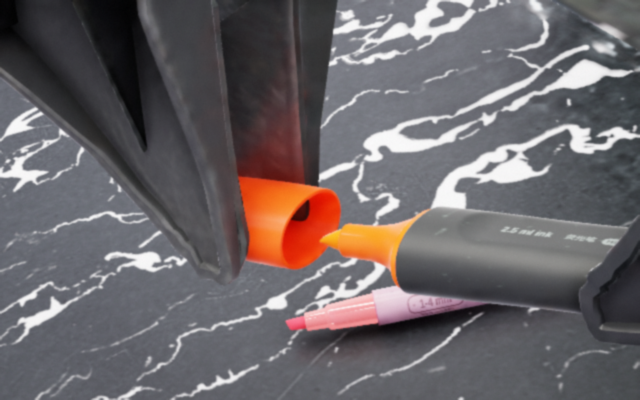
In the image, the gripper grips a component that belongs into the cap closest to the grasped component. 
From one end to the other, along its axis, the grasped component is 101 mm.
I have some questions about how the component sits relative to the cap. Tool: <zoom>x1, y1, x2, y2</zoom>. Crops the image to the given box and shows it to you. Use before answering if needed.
<zoom>210, 100, 400, 290</zoom>
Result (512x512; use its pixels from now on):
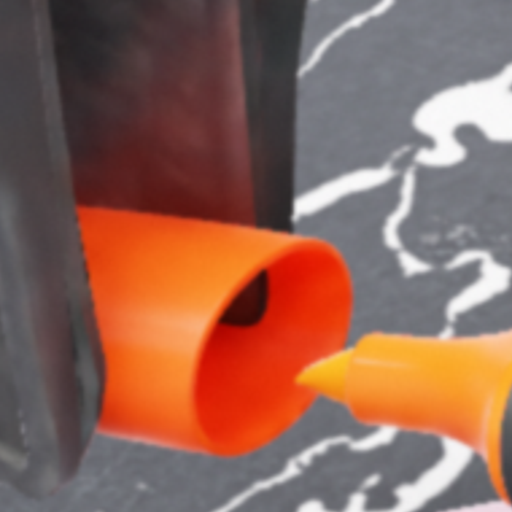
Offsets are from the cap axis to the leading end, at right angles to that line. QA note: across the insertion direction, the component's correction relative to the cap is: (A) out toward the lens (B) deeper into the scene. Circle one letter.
B
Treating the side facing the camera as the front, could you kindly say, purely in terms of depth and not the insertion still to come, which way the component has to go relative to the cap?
Toward the back
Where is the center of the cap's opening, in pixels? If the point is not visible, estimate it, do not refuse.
(273, 347)
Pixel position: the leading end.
(305, 371)
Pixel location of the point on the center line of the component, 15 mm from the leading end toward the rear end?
(454, 388)
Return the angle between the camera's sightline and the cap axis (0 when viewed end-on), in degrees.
58°
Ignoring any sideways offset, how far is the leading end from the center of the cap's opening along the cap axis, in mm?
5.7 mm
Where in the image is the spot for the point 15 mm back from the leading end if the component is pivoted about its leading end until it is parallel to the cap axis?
(454, 398)
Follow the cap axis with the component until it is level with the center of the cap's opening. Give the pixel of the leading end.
(250, 361)
